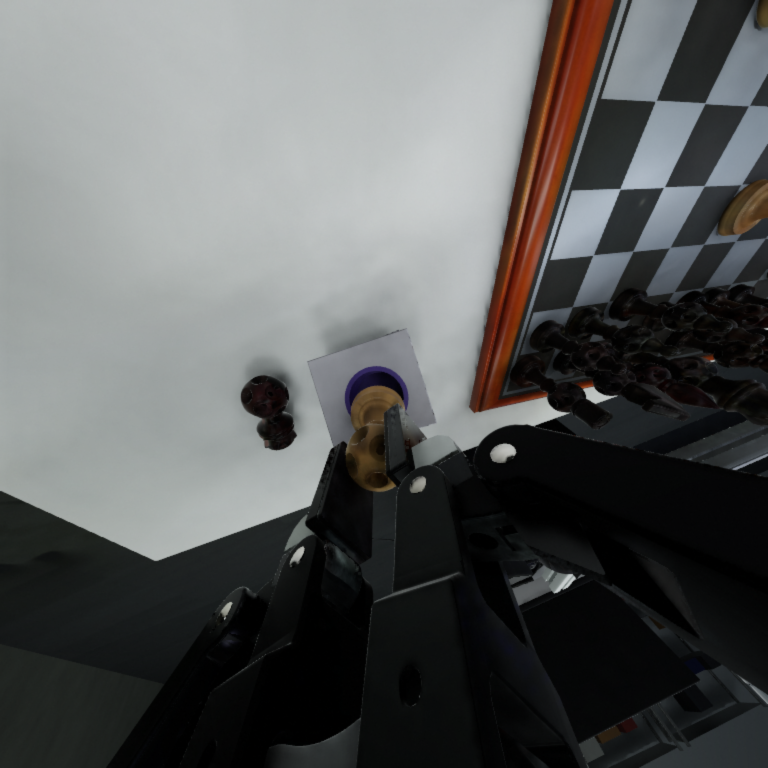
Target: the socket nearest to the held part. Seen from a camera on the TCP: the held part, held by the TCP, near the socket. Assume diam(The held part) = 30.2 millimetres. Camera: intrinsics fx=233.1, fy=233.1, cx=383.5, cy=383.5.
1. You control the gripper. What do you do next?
Tilt the held part's back end 5° to the left and 16° toward the top of the picture, pivoting on its leading end. Move the held part 1.9 mm to the left and 6.5 mm toward the top of the picture. Then push it straight in.
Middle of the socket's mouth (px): (376, 398)
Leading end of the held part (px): (378, 410)
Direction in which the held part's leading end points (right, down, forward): [0.00, -0.29, 0.96]
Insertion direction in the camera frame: [0.09, -0.01, 1.00]
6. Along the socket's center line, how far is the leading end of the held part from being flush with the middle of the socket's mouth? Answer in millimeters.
Can't tell exactly when looking along the axis: probably 2 to 17 mm. A side view would settle it.
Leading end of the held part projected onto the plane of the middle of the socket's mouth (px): (379, 409)
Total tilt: 17°
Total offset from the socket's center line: 6.8 mm
